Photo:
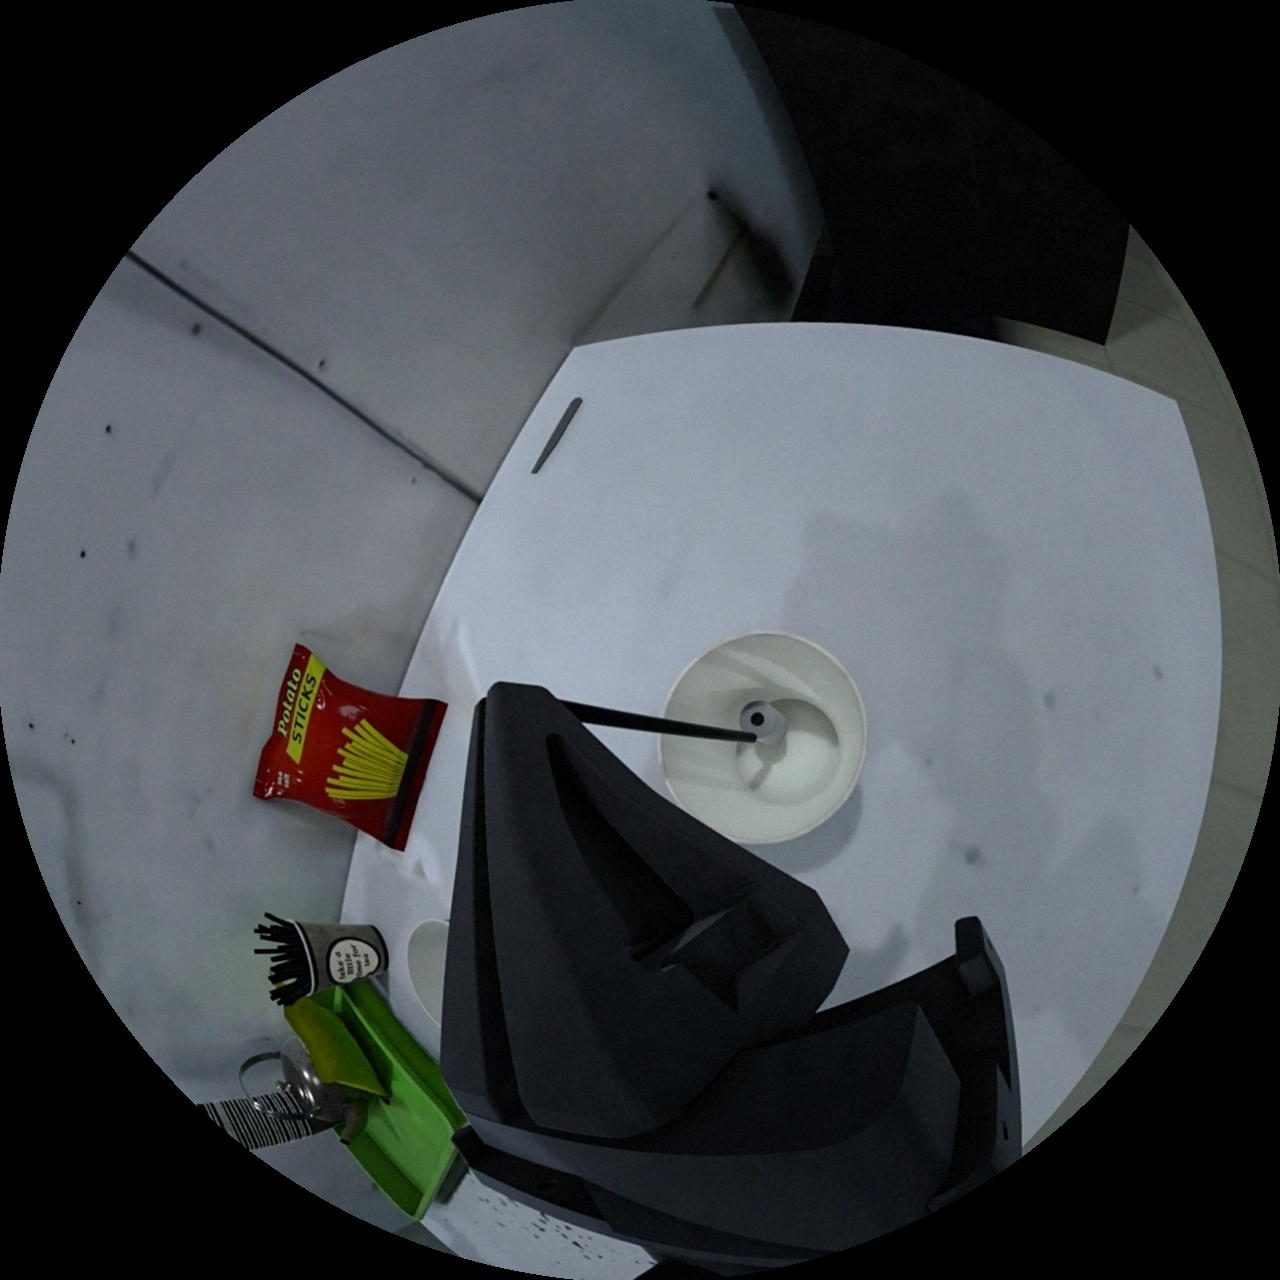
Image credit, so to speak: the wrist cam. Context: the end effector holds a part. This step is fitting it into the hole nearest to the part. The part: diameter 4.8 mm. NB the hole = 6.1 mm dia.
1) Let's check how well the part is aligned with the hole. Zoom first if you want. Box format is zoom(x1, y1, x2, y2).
zoom(700, 690, 800, 790)
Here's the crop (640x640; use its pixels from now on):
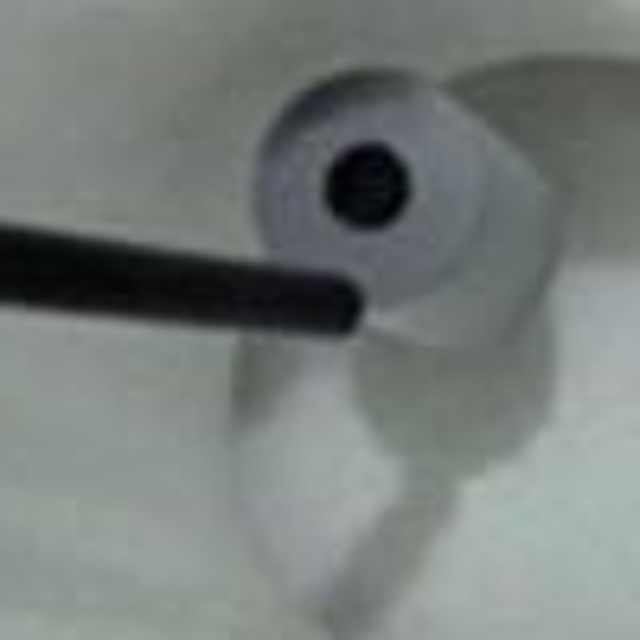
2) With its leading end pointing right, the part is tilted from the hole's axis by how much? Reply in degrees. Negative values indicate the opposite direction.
12
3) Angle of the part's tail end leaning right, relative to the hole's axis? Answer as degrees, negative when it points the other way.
-12
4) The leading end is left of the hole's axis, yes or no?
yes
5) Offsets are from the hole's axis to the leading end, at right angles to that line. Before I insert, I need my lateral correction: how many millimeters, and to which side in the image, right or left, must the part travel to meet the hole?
2 mm, right
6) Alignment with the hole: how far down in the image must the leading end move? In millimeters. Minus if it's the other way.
-8
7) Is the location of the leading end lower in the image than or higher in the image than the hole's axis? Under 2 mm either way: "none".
lower
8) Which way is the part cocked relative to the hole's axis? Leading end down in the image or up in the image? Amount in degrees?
up, 1°
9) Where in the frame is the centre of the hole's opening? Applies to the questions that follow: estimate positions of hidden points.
(367,187)
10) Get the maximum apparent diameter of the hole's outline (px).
92 px
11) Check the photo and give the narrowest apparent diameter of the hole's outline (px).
86 px
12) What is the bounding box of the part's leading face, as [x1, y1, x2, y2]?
[299, 271, 365, 343]
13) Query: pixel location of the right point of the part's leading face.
(365,304)
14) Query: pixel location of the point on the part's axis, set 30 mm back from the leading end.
(109,279)
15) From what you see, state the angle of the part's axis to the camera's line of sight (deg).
25°
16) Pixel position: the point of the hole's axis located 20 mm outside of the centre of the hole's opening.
(298,145)
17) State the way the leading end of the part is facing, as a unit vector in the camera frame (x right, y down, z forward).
[0.63, 0.24, 0.74]
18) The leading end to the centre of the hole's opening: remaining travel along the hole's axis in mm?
Unclear from nearly end-on: about 0 to 12 mm. A look from the side would help.
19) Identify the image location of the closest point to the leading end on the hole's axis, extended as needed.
(354,179)
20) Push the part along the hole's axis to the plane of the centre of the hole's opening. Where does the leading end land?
(344,312)
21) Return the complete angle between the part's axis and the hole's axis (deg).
12°
